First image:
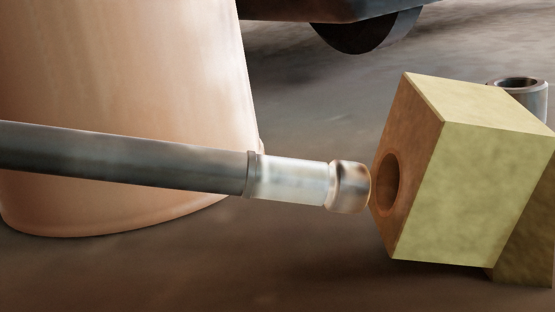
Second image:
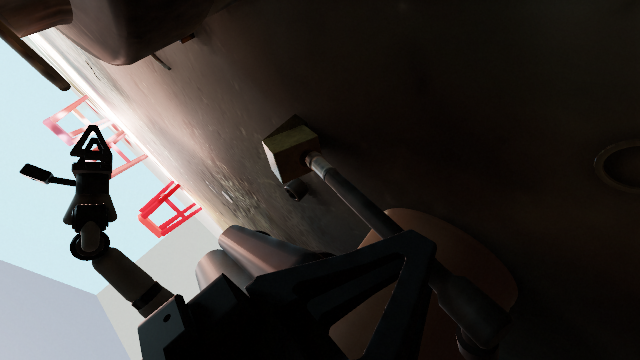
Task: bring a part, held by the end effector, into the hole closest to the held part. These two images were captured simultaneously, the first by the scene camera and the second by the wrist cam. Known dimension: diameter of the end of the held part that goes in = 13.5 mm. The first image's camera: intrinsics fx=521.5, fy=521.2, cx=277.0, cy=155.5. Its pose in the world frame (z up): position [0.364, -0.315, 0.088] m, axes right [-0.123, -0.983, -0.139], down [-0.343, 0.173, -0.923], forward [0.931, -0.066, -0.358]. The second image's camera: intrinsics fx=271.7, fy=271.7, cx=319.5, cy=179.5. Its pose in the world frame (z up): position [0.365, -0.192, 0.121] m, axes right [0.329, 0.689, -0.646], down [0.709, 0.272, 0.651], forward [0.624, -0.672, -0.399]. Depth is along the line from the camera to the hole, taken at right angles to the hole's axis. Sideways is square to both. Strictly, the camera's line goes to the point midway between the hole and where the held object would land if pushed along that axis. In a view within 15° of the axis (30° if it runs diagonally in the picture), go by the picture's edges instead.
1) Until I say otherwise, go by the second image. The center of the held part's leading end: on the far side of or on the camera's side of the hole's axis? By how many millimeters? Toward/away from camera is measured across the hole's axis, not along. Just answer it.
camera's side, 1.8 mm
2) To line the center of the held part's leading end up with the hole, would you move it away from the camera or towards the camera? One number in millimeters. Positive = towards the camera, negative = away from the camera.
-1.8
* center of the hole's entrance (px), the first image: (387, 182)
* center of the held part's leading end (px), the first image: (363, 189)
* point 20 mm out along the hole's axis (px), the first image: (314, 173)
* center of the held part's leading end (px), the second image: (312, 158)
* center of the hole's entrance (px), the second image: (308, 158)
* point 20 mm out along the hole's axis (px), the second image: (319, 169)
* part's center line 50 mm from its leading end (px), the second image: (345, 189)
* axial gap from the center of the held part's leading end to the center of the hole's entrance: 6.8 mm
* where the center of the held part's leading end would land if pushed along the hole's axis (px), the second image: (308, 155)
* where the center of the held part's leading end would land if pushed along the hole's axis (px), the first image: (388, 192)
